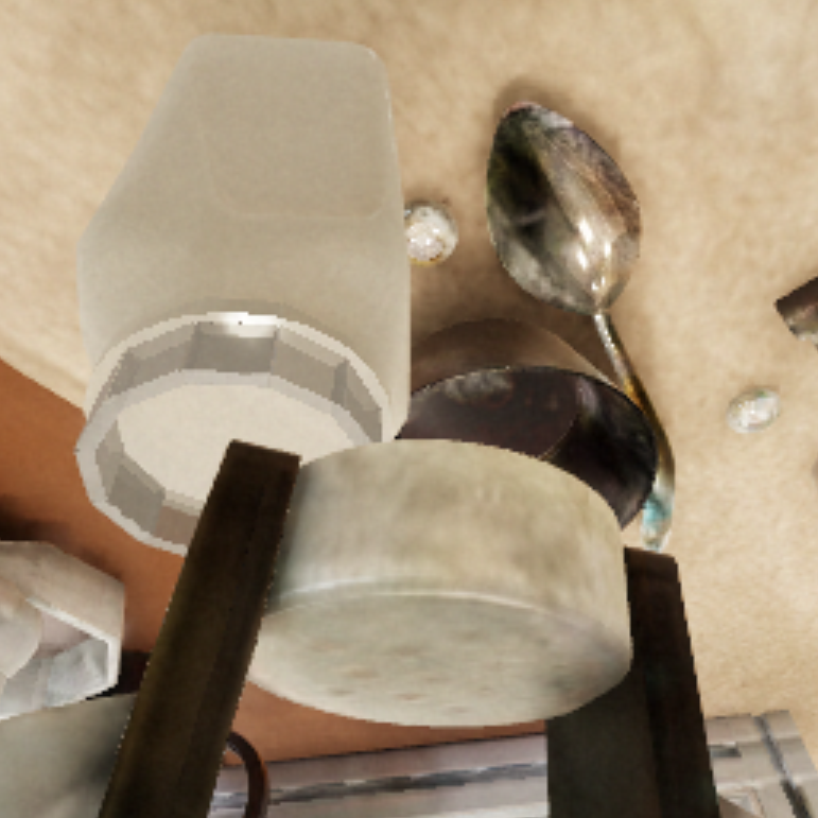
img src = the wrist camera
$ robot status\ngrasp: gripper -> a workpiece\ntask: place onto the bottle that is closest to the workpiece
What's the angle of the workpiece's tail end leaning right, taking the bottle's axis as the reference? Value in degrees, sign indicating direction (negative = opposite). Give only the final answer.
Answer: -8
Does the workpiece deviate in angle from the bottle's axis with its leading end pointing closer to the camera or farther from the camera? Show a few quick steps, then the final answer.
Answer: Leading end at (441, 535)
10 mm back along its center line: (433, 620)
If it were straight, that would be at (448, 612)
The difference has a component of 9.0 px farther from the camera
At about 5.2 px/mm, that's 9.0 / 5.2 = 1.7 mm
Its tail end leans asin(1.7 / 10) = 10° that way, so its leading end points closer to the camera
Final answer: closer
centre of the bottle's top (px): (236, 480)
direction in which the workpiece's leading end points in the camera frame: [0.04, -0.77, 0.63]
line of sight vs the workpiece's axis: 62 degrees
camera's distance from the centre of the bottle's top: 9.1 cm
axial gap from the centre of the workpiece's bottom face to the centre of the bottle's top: 9.6 mm
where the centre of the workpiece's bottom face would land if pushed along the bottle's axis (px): (435, 473)
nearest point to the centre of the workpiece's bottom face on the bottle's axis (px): (225, 545)
